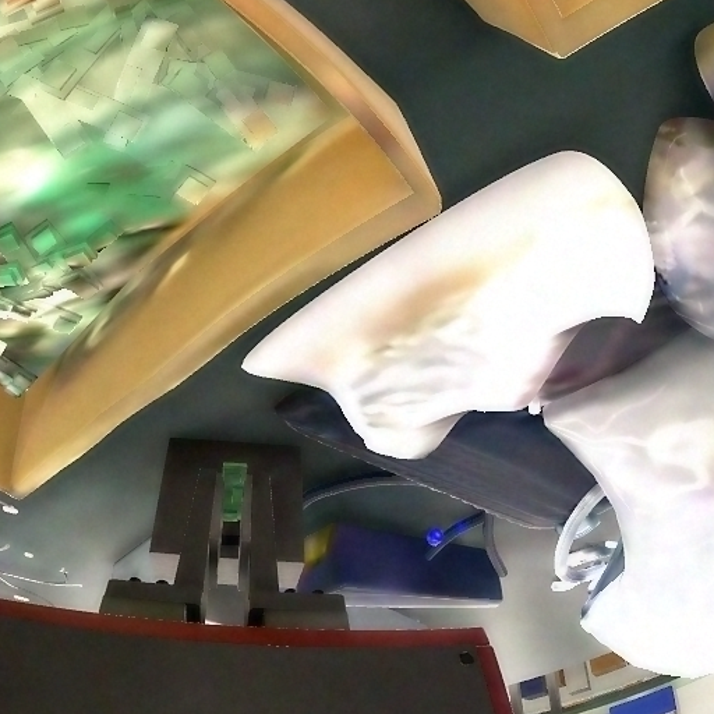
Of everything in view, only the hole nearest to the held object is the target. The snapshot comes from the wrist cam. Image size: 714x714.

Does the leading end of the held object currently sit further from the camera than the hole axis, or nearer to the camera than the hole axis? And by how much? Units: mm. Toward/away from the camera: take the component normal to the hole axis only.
Further, 1.7 mm
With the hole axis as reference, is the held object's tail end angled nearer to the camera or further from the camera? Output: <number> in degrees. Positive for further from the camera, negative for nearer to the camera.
-3
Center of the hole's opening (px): (230, 540)
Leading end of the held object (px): (231, 519)
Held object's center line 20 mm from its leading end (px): (233, 495)
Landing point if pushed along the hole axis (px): (230, 537)
